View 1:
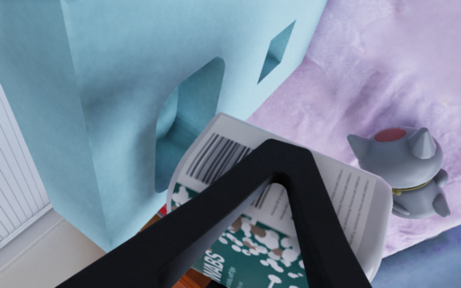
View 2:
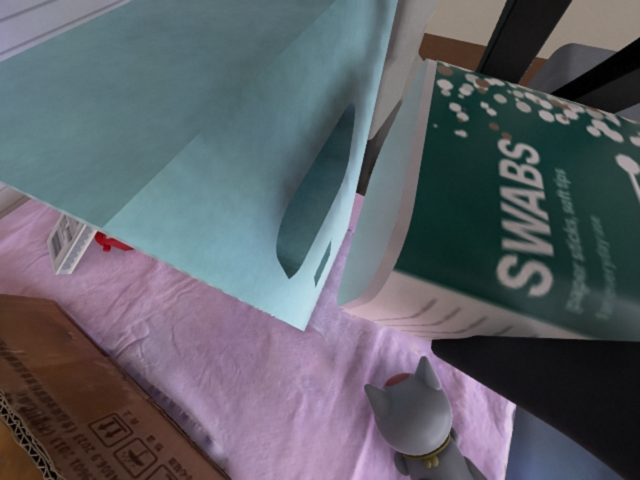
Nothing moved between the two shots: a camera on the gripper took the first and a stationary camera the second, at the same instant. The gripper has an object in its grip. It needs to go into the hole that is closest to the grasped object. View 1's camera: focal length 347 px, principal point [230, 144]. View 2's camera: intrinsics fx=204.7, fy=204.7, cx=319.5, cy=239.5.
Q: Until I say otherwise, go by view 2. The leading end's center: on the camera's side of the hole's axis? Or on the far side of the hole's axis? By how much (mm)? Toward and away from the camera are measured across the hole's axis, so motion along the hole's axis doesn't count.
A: 16.9 mm to the camera's side

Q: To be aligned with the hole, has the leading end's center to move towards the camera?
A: No

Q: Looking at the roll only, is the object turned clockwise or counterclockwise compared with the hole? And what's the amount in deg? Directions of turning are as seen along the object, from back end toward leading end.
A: 1.0 degrees counterclockwise

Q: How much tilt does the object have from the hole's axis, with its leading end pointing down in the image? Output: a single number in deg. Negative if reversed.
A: -0.5

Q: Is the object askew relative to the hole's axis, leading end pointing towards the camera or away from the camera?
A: Towards

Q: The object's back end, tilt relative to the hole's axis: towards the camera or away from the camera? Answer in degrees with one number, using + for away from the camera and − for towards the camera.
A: 8.9
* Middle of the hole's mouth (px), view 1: [188, 130]
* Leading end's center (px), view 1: [197, 189]
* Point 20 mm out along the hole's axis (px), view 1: [228, 156]
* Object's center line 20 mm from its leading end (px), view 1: [243, 211]
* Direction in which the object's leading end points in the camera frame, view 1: [-0.89, -0.39, 0.23]
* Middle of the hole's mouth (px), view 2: [323, 193]
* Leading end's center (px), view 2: [376, 189]
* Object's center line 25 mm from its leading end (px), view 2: [466, 218]
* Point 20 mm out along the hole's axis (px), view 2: [375, 210]
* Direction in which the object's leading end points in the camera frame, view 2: [-0.94, -0.33, 0.03]
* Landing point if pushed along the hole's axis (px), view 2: [315, 169]
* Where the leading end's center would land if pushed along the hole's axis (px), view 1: [161, 164]

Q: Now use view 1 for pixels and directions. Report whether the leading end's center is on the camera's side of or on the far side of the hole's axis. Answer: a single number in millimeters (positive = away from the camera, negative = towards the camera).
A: -4.5
